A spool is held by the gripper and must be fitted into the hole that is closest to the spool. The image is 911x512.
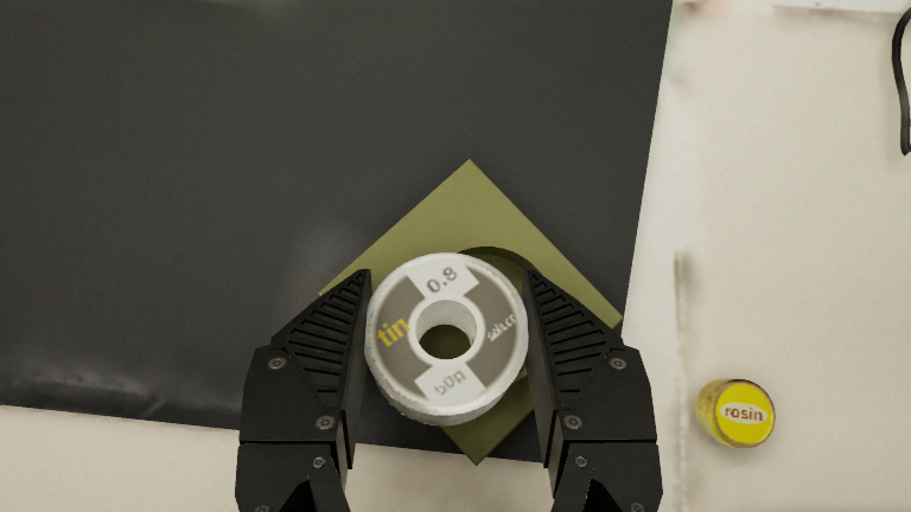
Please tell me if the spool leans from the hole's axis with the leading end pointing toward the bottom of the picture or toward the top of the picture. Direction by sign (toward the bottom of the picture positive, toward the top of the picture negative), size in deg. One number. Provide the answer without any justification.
13
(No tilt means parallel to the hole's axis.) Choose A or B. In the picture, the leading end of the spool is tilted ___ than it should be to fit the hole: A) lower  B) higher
A
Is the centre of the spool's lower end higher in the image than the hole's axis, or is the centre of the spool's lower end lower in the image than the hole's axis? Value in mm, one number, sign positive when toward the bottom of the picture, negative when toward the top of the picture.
14.0
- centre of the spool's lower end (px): (444, 350)
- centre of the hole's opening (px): (485, 315)
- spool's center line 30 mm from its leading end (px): (447, 329)
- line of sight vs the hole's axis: 8°
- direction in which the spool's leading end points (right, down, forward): [-0.06, 0.39, 0.92]
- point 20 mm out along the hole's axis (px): (491, 312)
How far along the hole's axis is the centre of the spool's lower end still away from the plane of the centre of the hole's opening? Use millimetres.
Unclear when looking along the axis: about 0 to 13 mm. A look from the side would help.
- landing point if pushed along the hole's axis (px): (443, 350)
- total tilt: 13°
